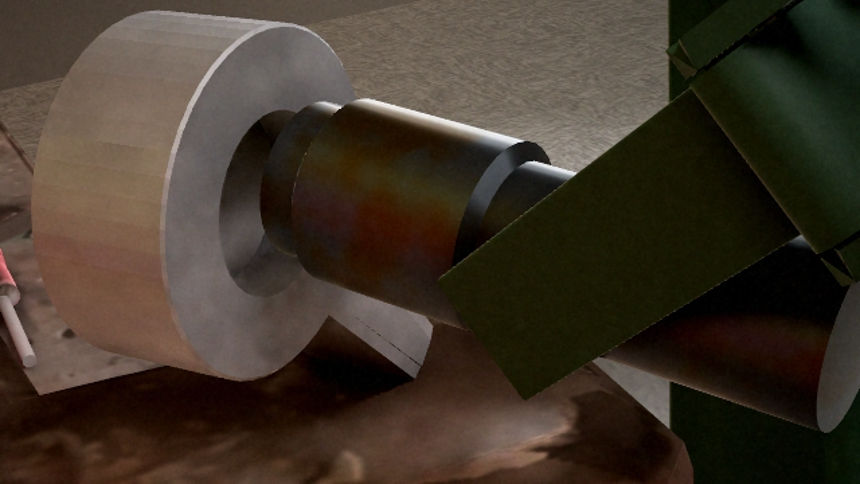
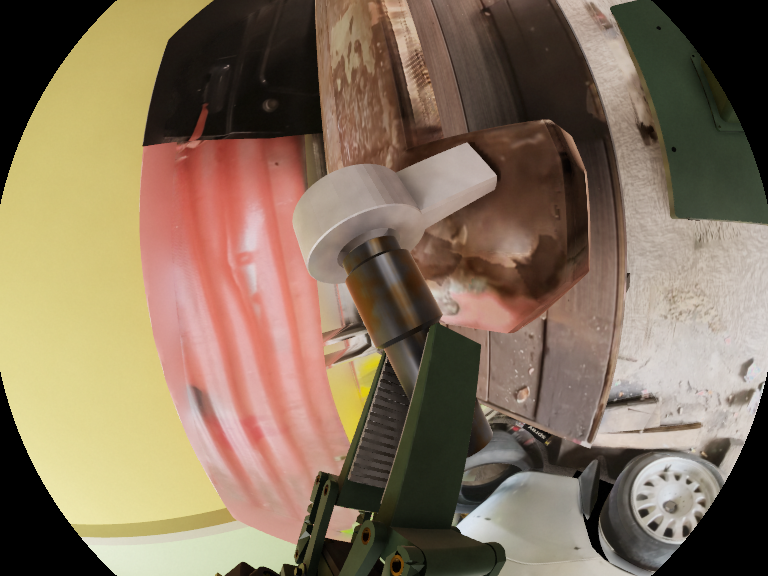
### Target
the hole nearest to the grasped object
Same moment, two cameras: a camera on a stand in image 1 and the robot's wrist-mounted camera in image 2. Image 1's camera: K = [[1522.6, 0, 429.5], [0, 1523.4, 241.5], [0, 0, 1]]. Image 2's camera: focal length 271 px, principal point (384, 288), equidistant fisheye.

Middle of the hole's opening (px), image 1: (275, 204)
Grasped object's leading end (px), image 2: (368, 249)
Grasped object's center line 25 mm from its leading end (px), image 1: (413, 210)
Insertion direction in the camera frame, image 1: [-0.88, -0.15, 0.45]
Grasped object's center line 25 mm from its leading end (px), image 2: (391, 294)
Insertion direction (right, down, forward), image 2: [-0.41, -0.85, 0.33]
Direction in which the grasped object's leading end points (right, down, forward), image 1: [-0.83, -0.26, 0.49]
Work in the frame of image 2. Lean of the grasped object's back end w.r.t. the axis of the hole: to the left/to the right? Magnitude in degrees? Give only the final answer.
Right, 1°
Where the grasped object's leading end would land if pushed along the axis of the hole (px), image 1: (288, 174)
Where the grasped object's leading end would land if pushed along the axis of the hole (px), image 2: (366, 244)
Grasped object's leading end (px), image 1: (301, 176)
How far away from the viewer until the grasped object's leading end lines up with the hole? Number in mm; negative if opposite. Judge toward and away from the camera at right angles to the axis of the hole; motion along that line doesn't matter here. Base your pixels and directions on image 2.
+6.6
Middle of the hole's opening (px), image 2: (369, 250)
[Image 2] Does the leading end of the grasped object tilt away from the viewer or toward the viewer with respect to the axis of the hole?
Toward
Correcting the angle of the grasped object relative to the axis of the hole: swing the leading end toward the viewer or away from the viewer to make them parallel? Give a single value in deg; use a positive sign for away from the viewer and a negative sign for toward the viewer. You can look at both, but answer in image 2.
+7
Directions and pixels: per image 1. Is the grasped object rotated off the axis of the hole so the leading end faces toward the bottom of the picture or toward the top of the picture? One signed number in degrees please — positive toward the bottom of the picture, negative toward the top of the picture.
-7
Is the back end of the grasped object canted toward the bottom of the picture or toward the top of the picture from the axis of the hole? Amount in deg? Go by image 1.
Down, 7°
